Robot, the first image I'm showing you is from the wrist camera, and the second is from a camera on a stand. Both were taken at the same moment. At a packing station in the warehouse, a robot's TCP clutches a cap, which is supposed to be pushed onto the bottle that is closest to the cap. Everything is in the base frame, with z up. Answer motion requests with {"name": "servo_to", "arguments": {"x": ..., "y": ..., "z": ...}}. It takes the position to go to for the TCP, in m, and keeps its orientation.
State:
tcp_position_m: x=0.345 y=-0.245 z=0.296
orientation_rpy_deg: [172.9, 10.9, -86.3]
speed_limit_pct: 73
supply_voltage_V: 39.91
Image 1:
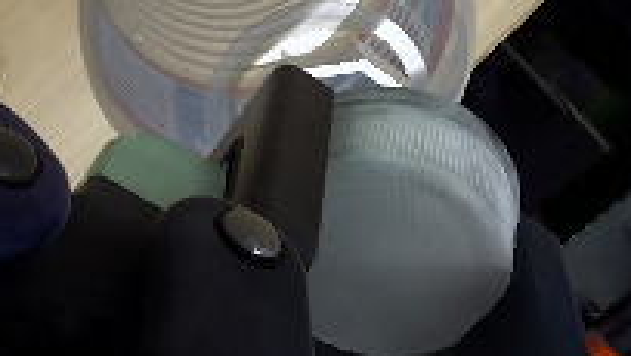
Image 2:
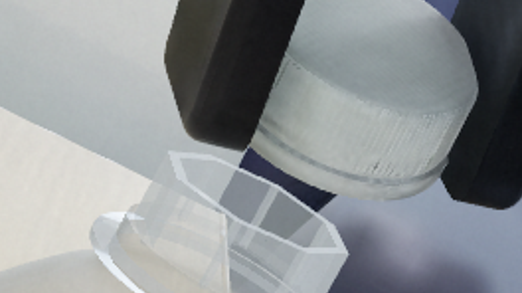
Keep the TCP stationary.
{"name": "servo_to", "arguments": {"x": 0.345, "y": -0.245, "z": 0.296}}
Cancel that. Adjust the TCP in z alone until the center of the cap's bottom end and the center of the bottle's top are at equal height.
{"name": "servo_to", "arguments": {"x": 0.345, "y": -0.245, "z": 0.284}}
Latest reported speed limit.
73%
